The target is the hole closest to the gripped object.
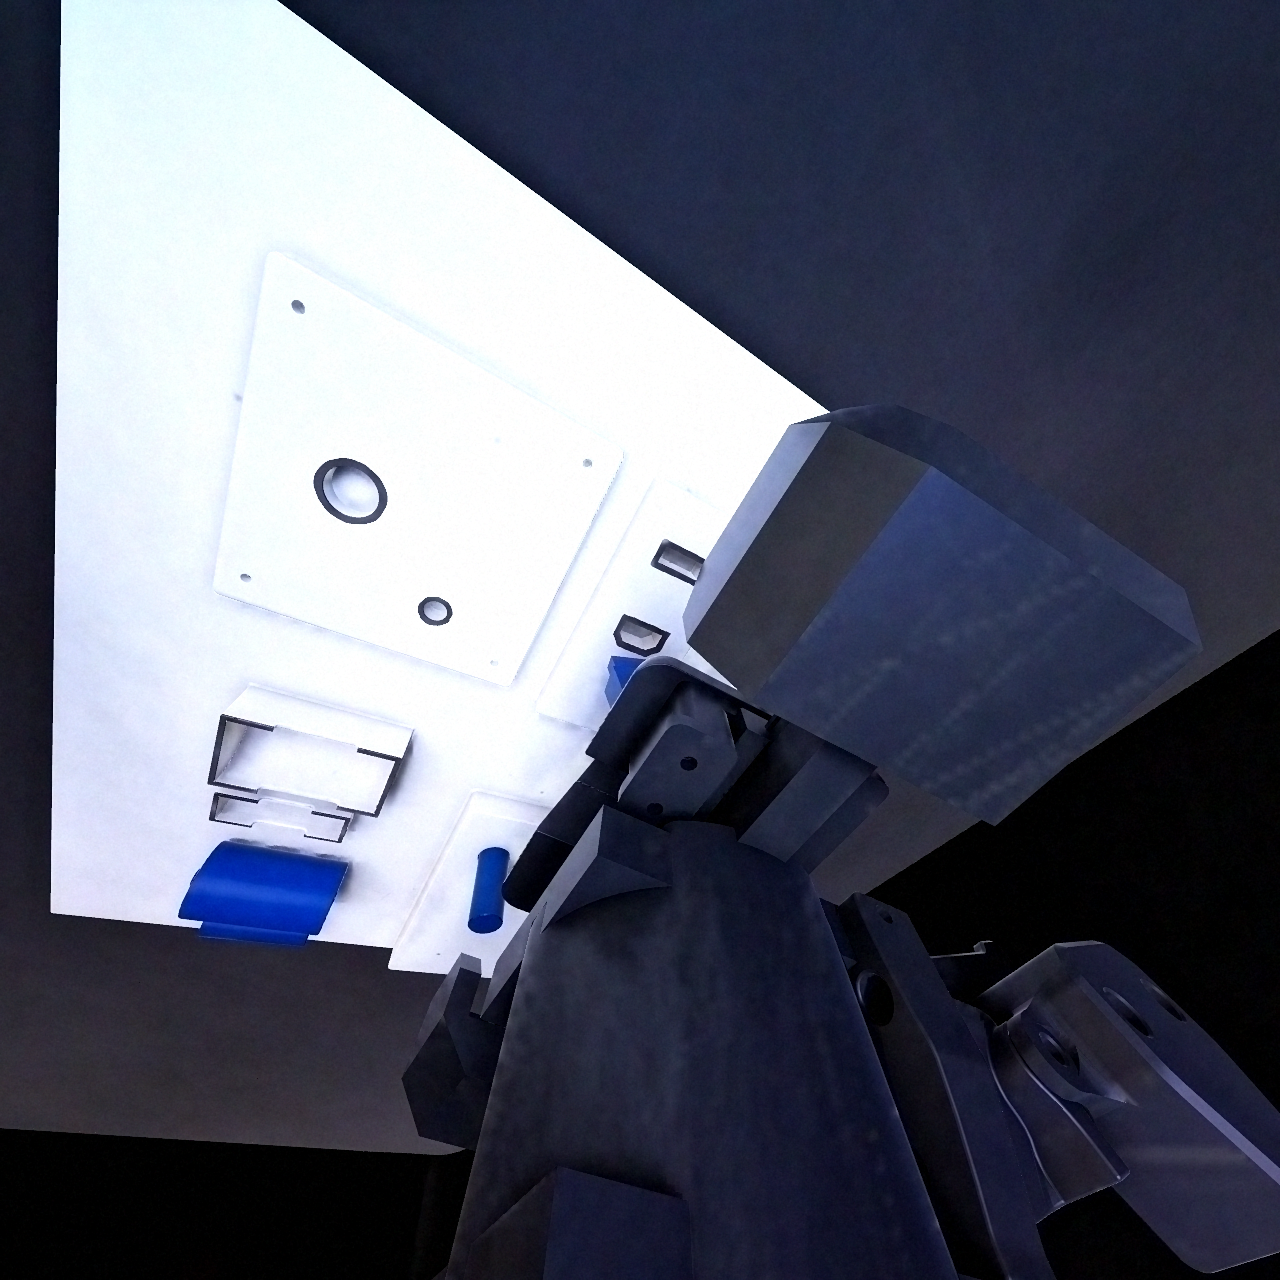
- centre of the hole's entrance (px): [639, 637]
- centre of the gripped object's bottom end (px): [628, 665]
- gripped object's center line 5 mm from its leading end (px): [631, 673]
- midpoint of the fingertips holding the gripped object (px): [662, 691]
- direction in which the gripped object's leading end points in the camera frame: [-0.27, -0.54, 0.80]
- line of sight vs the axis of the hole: 31°
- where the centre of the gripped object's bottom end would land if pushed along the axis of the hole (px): [622, 643]
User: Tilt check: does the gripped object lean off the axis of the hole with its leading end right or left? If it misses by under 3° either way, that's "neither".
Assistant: left
